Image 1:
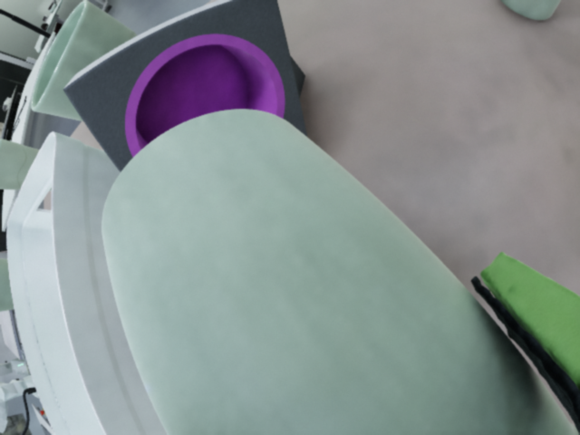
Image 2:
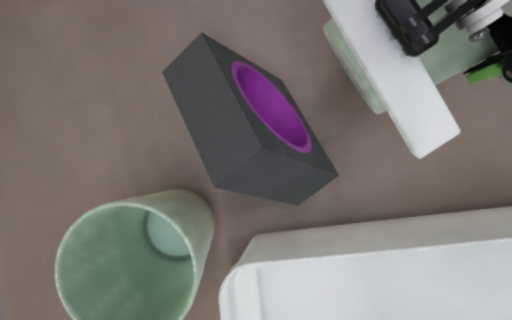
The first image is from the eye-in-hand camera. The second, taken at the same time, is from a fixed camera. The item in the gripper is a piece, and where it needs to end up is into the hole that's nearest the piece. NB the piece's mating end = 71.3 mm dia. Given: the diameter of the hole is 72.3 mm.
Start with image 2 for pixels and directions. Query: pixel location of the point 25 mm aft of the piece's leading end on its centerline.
(383,49)
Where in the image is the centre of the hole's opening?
(273,106)
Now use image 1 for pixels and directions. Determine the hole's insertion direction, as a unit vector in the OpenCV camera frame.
[-0.54, -0.59, 0.60]
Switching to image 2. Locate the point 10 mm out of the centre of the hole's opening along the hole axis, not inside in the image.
(283,97)
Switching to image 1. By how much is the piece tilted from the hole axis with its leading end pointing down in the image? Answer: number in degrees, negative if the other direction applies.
-14
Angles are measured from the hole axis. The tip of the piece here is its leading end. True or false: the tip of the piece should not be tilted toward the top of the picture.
True
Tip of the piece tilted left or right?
Left
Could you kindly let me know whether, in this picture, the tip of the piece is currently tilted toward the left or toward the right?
The tip is tilted toward the left.
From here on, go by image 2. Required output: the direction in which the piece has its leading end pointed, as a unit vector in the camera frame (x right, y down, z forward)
[-0.84, 0.52, 0.17]
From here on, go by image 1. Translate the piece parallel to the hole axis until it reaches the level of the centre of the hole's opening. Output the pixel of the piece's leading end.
(171,135)
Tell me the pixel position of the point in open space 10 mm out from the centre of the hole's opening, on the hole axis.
(218,126)
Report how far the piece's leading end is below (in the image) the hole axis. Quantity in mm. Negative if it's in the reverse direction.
1
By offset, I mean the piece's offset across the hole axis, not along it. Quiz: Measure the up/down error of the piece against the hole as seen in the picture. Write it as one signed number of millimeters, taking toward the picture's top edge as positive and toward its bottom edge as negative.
-1 mm
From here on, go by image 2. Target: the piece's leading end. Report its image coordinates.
(348,71)
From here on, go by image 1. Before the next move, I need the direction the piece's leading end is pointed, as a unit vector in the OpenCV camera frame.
[-0.56, -0.73, 0.40]
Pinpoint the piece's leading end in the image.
(210,204)
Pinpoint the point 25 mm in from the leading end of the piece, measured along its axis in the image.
(252,272)
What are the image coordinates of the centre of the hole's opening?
(211,119)
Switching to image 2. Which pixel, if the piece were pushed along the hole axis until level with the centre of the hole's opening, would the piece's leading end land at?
(282,126)
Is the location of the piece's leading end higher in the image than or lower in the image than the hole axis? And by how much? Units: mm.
15 mm lower
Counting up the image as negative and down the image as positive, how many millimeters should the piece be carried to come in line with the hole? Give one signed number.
-15 mm
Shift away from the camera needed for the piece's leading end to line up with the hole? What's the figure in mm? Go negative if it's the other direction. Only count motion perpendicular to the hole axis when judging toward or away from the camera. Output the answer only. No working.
14
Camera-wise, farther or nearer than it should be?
Nearer
